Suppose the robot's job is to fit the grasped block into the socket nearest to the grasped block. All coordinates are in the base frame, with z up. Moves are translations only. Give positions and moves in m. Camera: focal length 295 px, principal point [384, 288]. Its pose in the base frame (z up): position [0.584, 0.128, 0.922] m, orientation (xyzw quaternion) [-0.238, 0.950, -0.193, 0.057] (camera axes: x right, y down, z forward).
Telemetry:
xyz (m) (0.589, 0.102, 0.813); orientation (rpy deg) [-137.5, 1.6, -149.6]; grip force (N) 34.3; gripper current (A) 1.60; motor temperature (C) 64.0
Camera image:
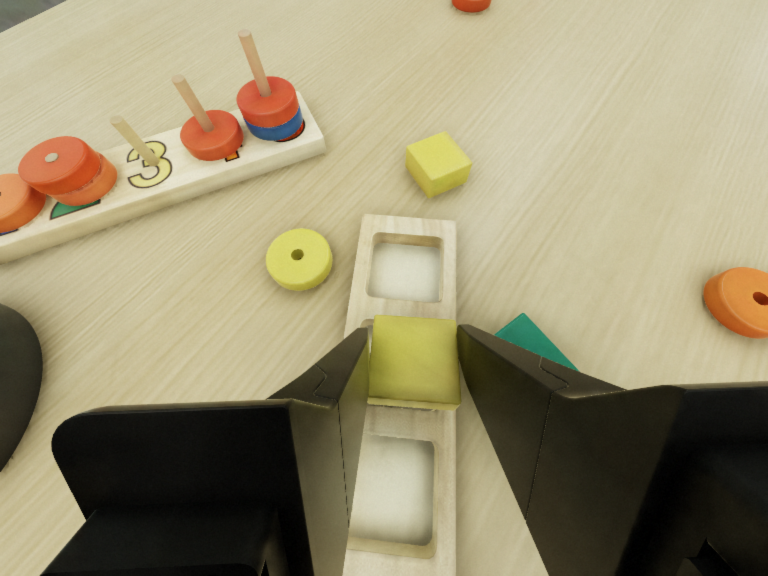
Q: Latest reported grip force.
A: 34.3 N
